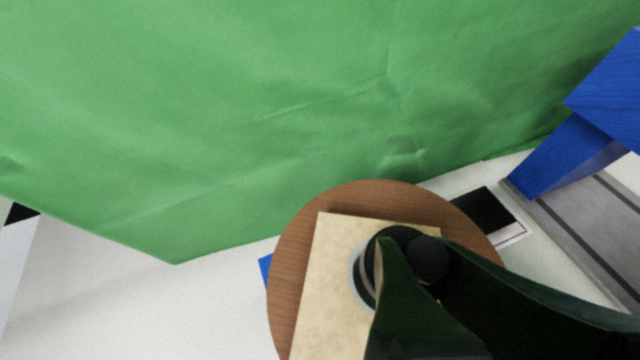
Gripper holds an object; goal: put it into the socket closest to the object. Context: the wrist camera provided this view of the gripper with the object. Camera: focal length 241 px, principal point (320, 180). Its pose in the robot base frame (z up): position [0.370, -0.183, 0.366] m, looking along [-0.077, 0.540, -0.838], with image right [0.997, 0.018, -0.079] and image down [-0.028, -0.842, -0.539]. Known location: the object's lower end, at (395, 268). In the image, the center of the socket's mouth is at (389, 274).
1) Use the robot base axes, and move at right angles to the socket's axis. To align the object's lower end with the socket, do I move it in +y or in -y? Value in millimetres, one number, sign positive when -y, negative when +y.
2
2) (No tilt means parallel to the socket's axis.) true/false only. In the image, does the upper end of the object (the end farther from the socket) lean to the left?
false
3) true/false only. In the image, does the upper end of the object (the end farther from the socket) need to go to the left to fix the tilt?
true
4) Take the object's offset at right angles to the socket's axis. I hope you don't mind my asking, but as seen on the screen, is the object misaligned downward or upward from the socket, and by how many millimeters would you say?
Upward, 2 mm
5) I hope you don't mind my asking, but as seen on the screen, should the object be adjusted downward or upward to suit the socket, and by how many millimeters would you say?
Downward, 2 mm
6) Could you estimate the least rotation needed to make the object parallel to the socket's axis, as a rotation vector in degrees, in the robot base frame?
[-7, -6, 0]
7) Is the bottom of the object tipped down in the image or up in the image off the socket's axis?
up
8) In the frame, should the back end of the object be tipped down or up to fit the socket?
up
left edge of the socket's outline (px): (352, 275)
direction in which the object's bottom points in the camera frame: [-0.02, 0.44, 0.90]
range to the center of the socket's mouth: 15.8 cm
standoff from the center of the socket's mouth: 7 mm
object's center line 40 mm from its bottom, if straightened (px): (413, 246)
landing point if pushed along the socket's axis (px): (393, 270)
